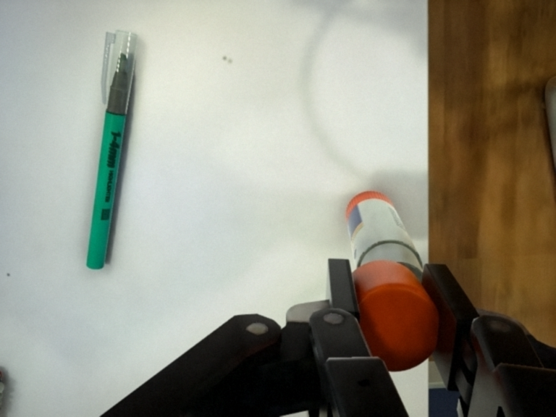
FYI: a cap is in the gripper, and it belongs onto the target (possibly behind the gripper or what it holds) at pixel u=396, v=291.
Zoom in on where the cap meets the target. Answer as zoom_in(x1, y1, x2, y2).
zoom_in(330, 200, 510, 380)
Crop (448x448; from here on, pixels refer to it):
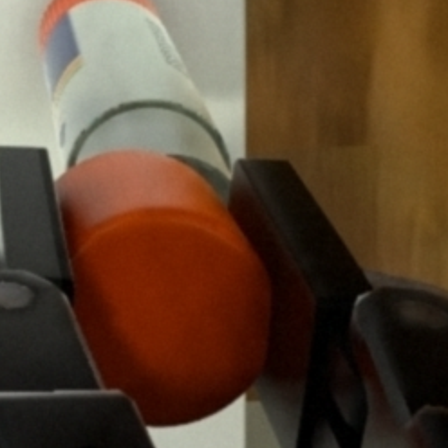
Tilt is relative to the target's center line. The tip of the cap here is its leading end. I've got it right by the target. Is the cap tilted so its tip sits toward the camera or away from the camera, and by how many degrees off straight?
Tip away from the camera, 6°
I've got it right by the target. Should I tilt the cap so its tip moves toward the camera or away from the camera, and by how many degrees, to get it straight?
Tip toward the camera, 6°
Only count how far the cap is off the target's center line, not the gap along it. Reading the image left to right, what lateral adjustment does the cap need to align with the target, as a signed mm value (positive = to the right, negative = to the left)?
+5.8 mm
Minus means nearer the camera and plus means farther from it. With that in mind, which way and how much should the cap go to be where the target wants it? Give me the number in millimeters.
+8.2 mm
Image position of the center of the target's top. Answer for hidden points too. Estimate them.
(166, 227)
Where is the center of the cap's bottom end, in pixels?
(128, 247)
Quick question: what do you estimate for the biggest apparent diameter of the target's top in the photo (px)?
163
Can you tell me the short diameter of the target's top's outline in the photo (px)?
142
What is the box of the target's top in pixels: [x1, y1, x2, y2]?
[85, 154, 247, 298]
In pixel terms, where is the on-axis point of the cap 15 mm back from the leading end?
(146, 289)
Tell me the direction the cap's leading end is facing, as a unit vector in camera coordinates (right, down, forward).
[0.06, -0.17, 0.98]
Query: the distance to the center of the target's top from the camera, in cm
19.6 cm
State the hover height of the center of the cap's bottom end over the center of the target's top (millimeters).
18.5
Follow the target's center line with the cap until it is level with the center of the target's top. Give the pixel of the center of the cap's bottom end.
(113, 190)
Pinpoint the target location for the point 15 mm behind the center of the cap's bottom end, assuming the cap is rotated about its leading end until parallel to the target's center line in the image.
(144, 303)
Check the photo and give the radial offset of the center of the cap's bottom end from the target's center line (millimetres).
10.1
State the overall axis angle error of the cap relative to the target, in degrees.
7
